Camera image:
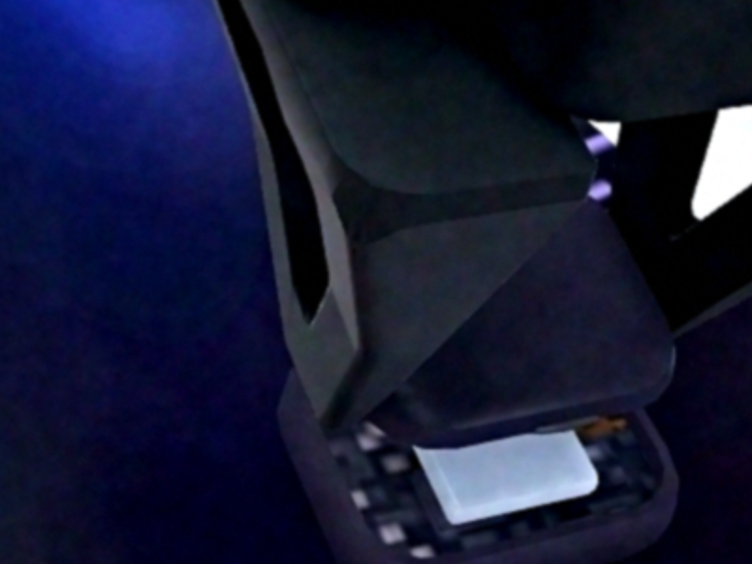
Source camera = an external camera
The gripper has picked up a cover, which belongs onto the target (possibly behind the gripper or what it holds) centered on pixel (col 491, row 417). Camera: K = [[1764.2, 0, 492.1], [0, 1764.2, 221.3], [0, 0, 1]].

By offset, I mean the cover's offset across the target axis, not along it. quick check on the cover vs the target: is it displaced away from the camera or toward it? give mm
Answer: away from the camera, 7.6 mm

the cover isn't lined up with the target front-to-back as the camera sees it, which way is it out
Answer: back, away from the camera

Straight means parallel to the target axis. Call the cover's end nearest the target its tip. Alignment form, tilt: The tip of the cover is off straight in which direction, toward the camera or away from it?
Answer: The tip is off straight by 5° away from the camera.

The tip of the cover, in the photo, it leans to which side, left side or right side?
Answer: left

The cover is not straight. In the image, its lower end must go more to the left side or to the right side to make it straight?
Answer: right

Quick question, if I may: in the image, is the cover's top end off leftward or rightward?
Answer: It is off 4° rightward.

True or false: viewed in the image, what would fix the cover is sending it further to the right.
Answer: True

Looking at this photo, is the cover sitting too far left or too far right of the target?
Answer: It's sitting too far left.

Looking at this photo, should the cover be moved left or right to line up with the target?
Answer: It should be moved right.
